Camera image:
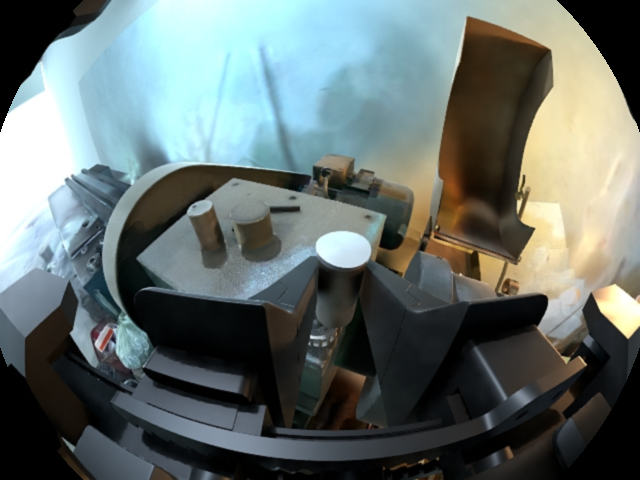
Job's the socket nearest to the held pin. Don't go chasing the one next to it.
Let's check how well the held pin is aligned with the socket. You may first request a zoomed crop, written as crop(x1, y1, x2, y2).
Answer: crop(290, 220, 430, 360)
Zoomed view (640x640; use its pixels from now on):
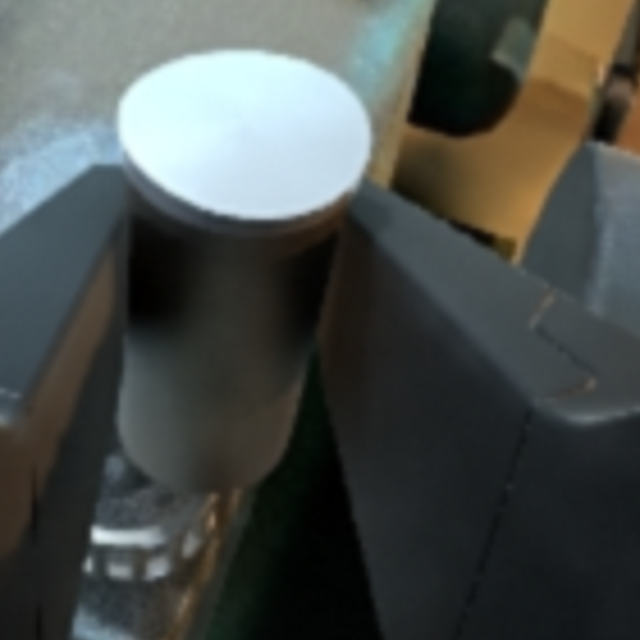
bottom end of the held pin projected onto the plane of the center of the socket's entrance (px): (198, 470)
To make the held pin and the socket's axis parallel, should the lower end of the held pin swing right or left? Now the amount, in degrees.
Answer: 1° right
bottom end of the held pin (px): (204, 423)
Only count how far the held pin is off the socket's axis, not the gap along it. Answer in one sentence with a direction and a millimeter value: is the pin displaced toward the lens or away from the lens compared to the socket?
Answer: It is displaced 1.1 mm toward the lens.
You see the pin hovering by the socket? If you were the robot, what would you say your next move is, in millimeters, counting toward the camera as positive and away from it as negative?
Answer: -1.1 mm
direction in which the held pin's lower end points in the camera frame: [-0.03, 0.78, 0.63]
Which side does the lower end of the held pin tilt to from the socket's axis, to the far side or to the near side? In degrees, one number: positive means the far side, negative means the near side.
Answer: -4
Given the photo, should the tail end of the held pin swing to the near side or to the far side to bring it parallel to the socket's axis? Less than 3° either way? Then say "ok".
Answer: near side
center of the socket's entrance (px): (124, 458)
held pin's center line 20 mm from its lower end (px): (219, 315)
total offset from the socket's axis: 9.4 mm
